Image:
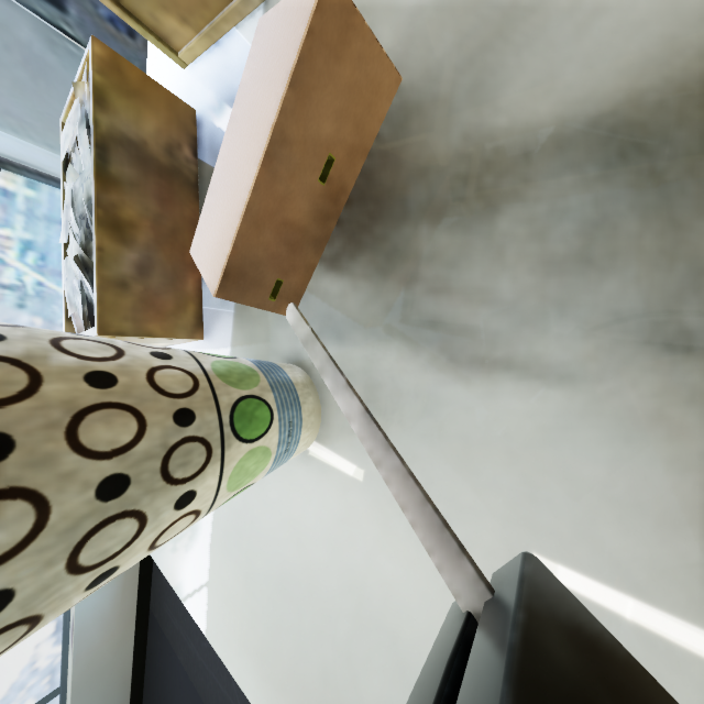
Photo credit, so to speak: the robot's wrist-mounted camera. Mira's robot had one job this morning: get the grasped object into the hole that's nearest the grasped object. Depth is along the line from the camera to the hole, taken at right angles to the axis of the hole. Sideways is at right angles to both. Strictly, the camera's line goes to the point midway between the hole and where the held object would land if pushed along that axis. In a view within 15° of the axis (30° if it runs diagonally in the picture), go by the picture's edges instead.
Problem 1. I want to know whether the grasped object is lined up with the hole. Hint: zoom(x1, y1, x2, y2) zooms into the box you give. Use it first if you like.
zoom(230, 240, 350, 360)
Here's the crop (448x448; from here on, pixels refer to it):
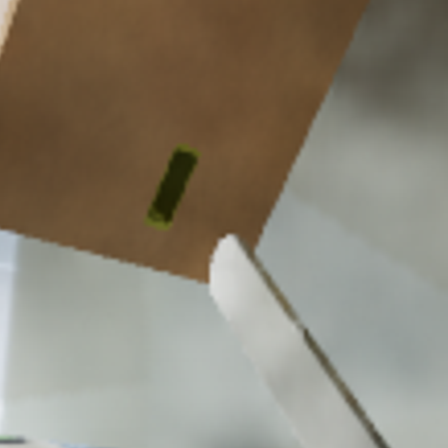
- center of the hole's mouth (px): (172, 187)
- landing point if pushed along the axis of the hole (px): (194, 226)
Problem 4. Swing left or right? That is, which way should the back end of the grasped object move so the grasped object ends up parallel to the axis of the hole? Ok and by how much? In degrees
right, 5°
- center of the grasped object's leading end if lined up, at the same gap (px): (197, 214)
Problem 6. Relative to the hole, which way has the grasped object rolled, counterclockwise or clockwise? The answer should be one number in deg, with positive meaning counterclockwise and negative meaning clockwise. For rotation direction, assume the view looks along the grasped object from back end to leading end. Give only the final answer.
5
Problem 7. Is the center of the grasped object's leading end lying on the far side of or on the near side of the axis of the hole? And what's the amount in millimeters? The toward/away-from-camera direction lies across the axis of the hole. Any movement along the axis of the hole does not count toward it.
far side, 5 mm
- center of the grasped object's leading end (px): (219, 254)
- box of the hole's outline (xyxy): [146, 148, 198, 225]
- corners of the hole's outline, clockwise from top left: (176, 148), (198, 156), (168, 225), (146, 218)
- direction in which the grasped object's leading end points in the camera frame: [-0.47, -0.59, 0.66]
